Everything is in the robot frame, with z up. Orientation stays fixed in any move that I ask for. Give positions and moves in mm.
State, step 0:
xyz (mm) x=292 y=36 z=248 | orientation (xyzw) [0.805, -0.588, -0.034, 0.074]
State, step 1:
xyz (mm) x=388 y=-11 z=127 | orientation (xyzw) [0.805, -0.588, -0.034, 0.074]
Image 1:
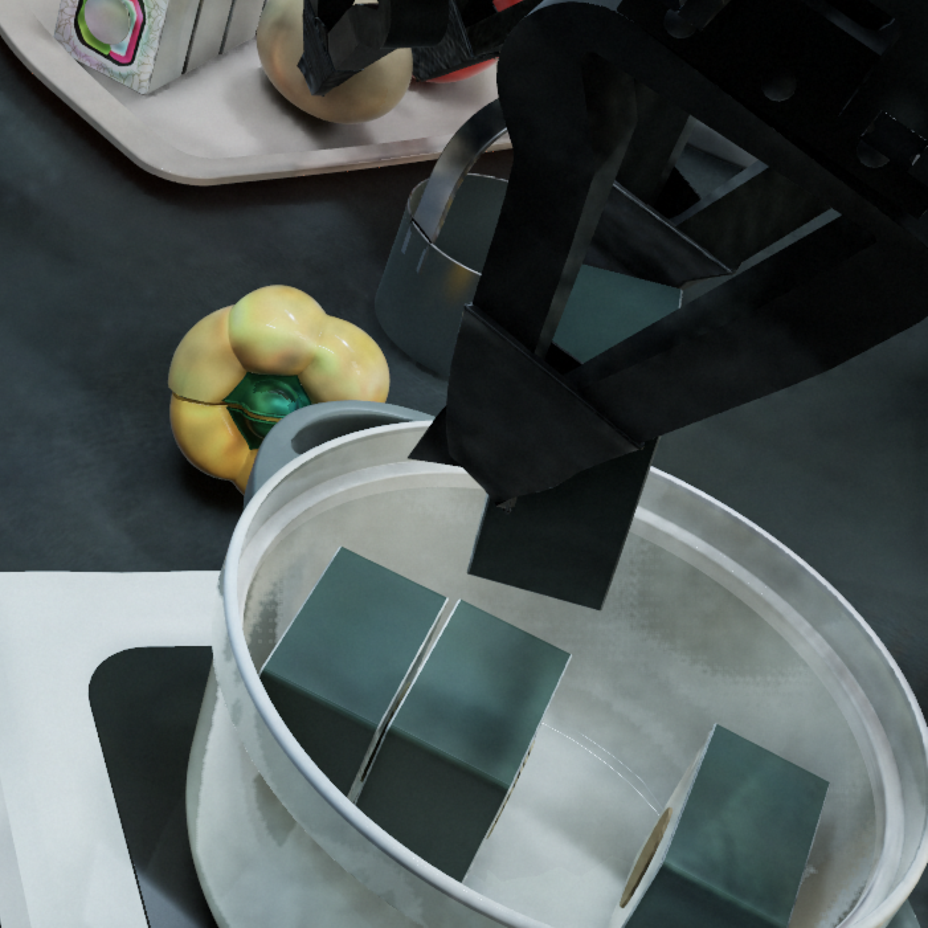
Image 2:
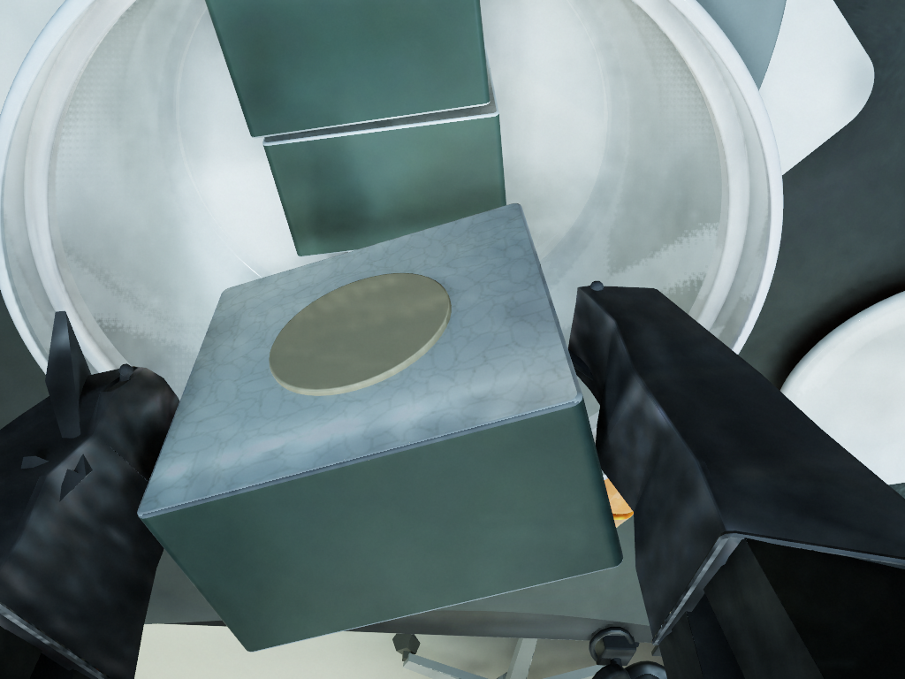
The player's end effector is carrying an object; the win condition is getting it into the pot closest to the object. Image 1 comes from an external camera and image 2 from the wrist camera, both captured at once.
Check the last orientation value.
[0.805, -0.588, -0.034, 0.074]
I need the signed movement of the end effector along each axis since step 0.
x=96 y=-47 z=-121
